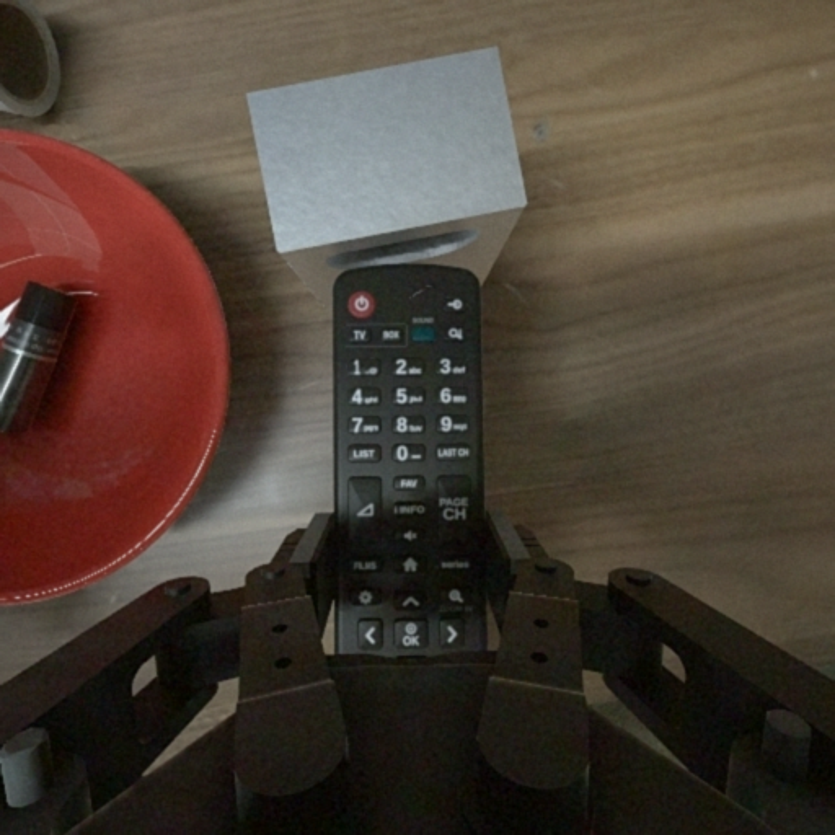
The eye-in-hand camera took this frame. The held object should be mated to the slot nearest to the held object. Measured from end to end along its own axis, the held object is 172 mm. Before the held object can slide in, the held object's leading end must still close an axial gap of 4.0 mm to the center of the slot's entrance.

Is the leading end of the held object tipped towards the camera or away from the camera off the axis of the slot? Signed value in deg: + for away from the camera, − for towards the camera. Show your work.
If it were straight, the held object would be seen about 74° from end-on
It's seen about 73° from end-on
Its rear end leans 74 - 73 = 1° towards the camera, so its leading end points away from the camera
=> +1
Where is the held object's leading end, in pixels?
(406, 267)
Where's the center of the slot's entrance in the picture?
(403, 252)
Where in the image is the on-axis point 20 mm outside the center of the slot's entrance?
(415, 317)
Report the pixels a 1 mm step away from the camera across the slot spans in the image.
1.1
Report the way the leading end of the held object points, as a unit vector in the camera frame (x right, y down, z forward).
[-0.01, -1.00, 0.00]
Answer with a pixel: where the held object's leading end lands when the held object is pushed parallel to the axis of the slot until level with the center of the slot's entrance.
(404, 254)
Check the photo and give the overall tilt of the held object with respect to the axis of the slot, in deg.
10
